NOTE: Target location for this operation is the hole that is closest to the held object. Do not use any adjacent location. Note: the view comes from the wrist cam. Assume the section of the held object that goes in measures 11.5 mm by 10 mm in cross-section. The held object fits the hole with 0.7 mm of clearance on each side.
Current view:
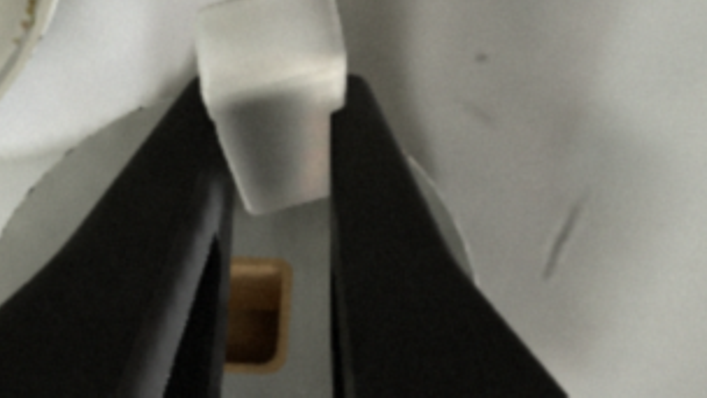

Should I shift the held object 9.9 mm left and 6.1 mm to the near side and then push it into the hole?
No. Turn the held object 13° clockwise, as seen from its rear end. Then make that move, and push it straight in.
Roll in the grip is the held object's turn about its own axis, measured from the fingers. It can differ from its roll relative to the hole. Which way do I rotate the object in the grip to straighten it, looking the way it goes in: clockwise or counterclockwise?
clockwise
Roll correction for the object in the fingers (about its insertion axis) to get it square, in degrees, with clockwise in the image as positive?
11°
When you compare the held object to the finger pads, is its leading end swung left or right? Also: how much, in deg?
2° right
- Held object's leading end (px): (284, 169)
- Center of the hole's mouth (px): (223, 313)
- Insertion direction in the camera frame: [0.05, 0.57, 0.82]
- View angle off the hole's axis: 19°
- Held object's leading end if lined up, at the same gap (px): (201, 248)
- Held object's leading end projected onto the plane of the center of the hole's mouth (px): (295, 242)
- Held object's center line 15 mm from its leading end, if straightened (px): (274, 101)
